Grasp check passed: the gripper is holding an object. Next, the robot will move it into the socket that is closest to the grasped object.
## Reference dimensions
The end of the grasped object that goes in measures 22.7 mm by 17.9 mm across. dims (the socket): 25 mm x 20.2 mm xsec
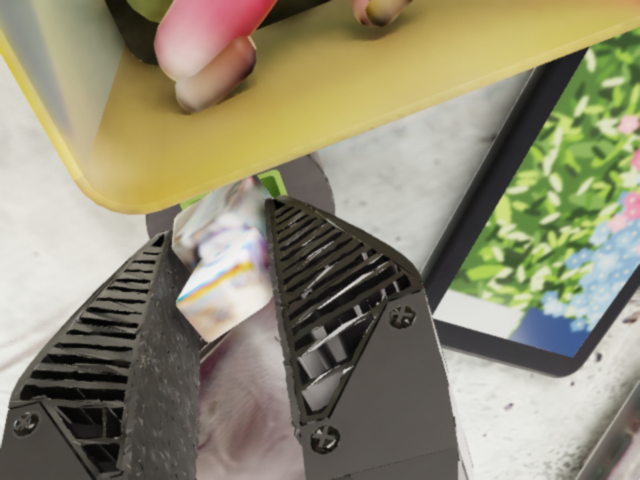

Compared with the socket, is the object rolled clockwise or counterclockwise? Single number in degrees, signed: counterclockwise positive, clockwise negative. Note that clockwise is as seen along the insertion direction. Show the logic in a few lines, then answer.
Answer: Across its leading end, its midline runs from [195, 243] to [270, 194]
Matched to the socket, that would run from [190, 234] to [275, 203]
So it's rolled about 14° counterclockwise
Answer: 14

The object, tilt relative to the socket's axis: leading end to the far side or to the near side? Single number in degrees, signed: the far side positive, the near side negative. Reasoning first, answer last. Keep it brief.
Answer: Leading end at [232, 219]
30 mm back along its center line: [240, 270]
If it were straight, that would be at [238, 287]
The difference has a component of 15.3 px to the near side
At about 4.04 px/mm, that's 15.3 / 4.04 = 3.8 mm
Its rear end leans asin(3.8 / 30) = 7° that way, so its leading end points to the far side
Answer: 7

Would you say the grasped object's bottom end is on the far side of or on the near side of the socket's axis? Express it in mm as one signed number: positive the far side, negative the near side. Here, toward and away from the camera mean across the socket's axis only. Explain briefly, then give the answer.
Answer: Leading end at [232, 219], socket at [242, 219]
Gap along the axis ≈ 22.0 mm
Pushed straight in, it lands at [229, 180]
Its miss has a component of 40.2 px to the near side
Scale that way ≈ 3.26 px/mm
Offset = 40.2 / 3.26 = 12.3 mm
Answer: -12.3

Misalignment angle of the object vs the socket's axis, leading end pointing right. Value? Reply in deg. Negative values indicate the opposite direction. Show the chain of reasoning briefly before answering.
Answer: Leading end at [232, 219]
30 mm back along its center line: [240, 270]
If it were straight, that would be at [238, 287]
The difference has a component of 3.4 px right
At about 4.85 px/mm, that's 3.4 / 4.85 = 0.7 mm
Its rear end leans asin(0.7 / 30) = 1° that way, so its leading end points left
Answer: -1

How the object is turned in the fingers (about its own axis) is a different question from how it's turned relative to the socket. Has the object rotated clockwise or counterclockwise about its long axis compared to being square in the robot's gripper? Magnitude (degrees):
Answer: Counterclockwise, 14°

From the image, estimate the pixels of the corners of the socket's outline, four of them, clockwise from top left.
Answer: [186, 203], [273, 174], [295, 234], [212, 262]

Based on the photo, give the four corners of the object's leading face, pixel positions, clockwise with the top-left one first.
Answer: [173, 215], [250, 165], [290, 222], [216, 270]
